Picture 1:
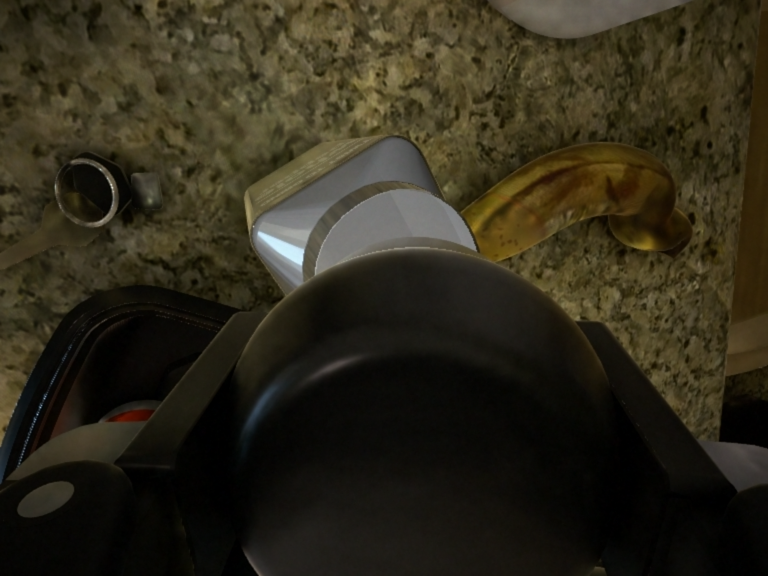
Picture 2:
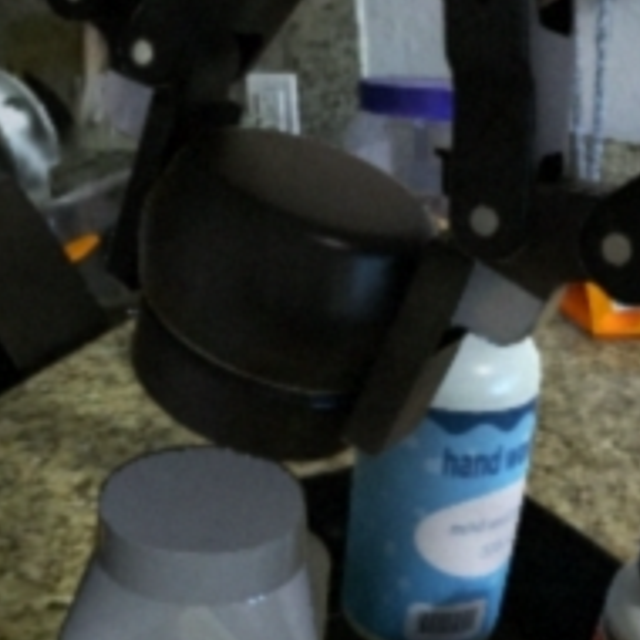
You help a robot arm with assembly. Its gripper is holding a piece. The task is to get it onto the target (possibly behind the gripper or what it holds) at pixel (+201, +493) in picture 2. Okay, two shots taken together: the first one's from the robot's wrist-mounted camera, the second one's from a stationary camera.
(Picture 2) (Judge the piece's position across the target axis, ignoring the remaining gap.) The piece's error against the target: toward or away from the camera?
Away
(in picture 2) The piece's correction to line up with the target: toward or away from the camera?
Toward
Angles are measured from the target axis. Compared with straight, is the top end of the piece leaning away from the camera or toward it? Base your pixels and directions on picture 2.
Toward
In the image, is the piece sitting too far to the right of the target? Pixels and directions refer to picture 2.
Yes
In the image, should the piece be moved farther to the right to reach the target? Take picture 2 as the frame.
No
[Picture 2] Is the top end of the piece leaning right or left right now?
Right
